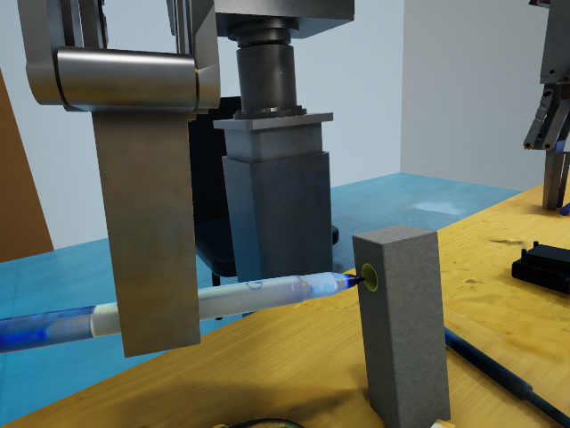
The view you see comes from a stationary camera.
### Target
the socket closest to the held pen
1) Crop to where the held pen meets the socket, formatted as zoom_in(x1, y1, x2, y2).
zoom_in(300, 230, 400, 330)
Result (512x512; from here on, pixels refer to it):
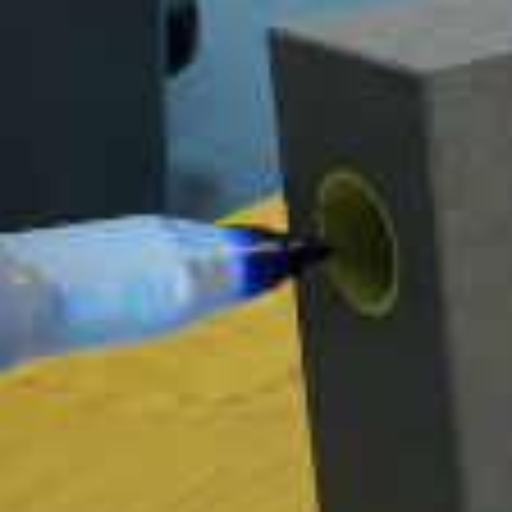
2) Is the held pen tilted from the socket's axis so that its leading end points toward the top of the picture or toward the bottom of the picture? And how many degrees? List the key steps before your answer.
Leading end at (340,246)
20 mm back along its center line: (102,284)
If it were straight, that would be at (104,308)
The difference has a component of 23.7 px toward the top of the picture
At about 13.97 px/mm, that's 23.7 / 13.97 = 1.7 mm
Its rear end leans asin(1.7 / 20) = 5° that way, so its leading end points toward the bottom of the picture
Final answer: 5° down
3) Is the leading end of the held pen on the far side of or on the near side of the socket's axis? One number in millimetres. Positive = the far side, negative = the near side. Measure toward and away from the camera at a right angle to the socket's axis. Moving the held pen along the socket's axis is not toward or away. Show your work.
Leading end at (340,246), socket at (357,241)
Gap along the axis ≈ 1.6 mm
Pushed straight in, it lands at (357,241)
Its miss has a component of 0.4 px to the near side
Scale that way ≈ 6.35 px/mm
Offset = 0.4 / 6.35 = 0.1 mm
Final answer: -0.1
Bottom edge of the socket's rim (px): (377,306)
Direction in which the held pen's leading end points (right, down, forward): [0.95, -0.08, 0.31]
